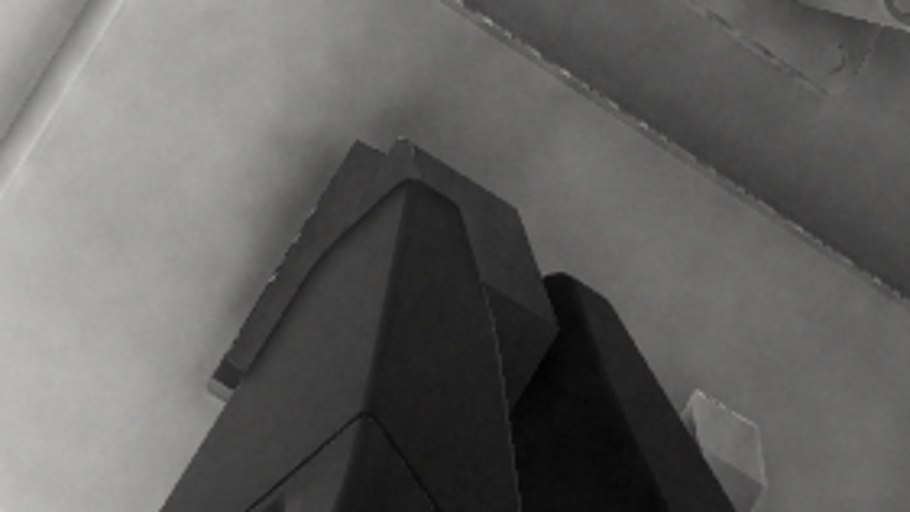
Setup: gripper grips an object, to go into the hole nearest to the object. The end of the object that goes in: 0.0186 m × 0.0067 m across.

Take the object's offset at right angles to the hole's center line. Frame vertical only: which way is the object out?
Toward the top
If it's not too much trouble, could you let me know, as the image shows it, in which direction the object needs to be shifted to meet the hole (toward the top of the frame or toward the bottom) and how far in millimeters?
Toward the bottom of the frame, 2.9 mm
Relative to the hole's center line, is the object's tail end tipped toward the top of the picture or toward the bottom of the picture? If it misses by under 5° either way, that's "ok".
ok
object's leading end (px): (327, 270)
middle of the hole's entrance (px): (314, 299)
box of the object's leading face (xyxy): [225, 139, 426, 400]
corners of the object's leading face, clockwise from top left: (356, 139), (426, 183), (298, 400), (225, 358)
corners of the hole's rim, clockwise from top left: (342, 163), (421, 212), (286, 434), (205, 387)
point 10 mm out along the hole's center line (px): (362, 333)
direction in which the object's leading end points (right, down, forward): [-0.30, -0.10, 0.95]
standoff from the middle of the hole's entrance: 2.7 mm
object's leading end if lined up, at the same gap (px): (327, 308)
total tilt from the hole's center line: 0°
